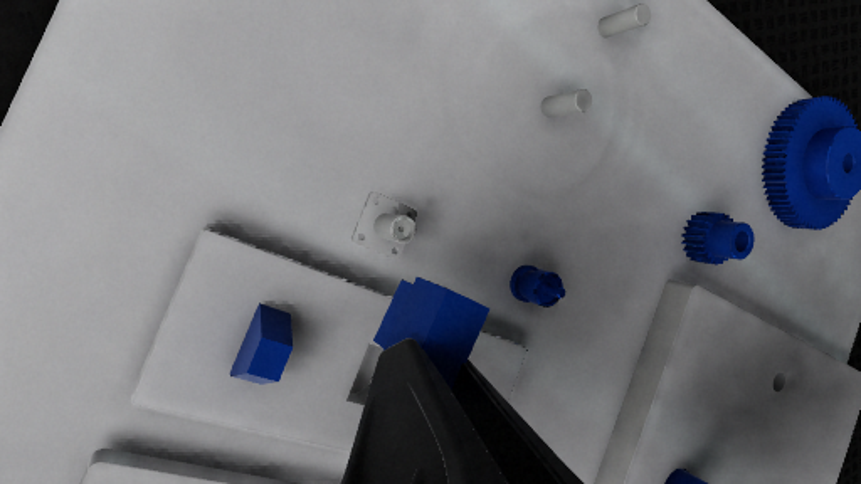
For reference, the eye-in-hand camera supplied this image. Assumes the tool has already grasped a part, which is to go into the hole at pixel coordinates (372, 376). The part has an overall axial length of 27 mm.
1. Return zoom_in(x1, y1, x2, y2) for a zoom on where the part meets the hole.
zoom_in(190, 74, 600, 484)
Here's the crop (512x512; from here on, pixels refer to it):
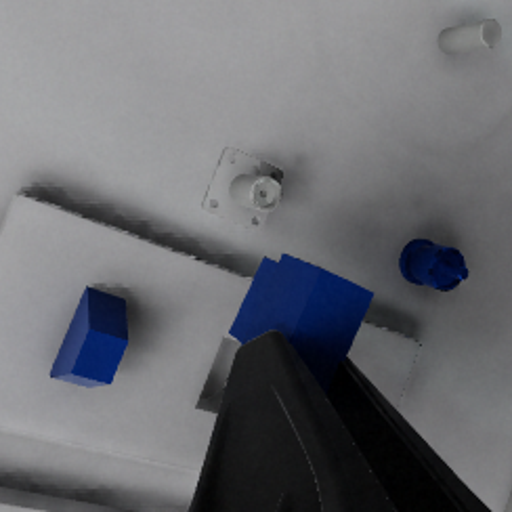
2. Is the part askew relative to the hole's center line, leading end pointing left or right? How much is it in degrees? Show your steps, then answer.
Leading end at (263, 301)
20 mm back along its center line: (306, 327)
If it were straight, that would be at (306, 326)
The difference has a component of 0.1 px left
At about 5.06 px/mm, that's 0.1 / 5.06 = 0.0 mm
Its tail end leans asin(0.0 / 20) = 0° that way
Final answer: 0°
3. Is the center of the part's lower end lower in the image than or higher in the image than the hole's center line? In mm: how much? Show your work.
Leading end at (263, 301), hole at (227, 377)
Gap along the axis ≈ 30.8 mm
Pushed straight in, it lands at (214, 274)
Its miss has a component of 104.5 px up in the image
Scale that way ≈ 3.94 px/mm
Offset = 104.5 / 3.94 = 26.5 mm
Final answer: Higher, 26.5 mm
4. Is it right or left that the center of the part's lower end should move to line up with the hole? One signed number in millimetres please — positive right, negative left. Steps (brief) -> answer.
Leading end at (263, 301), hole at (227, 377)
Gap along the axis ≈ 30.8 mm
Pushed straight in, it lands at (214, 274)
Its miss has a component of 11.7 px left
Scale that way ≈ 3.87 px/mm
Offset = 11.7 / 3.87 = 3.0 mm
Final answer: 3.0
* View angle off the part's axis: 27°
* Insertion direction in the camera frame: [-0.43, -0.10, 0.90]
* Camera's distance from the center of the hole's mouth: 17.9 cm
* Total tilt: 0°
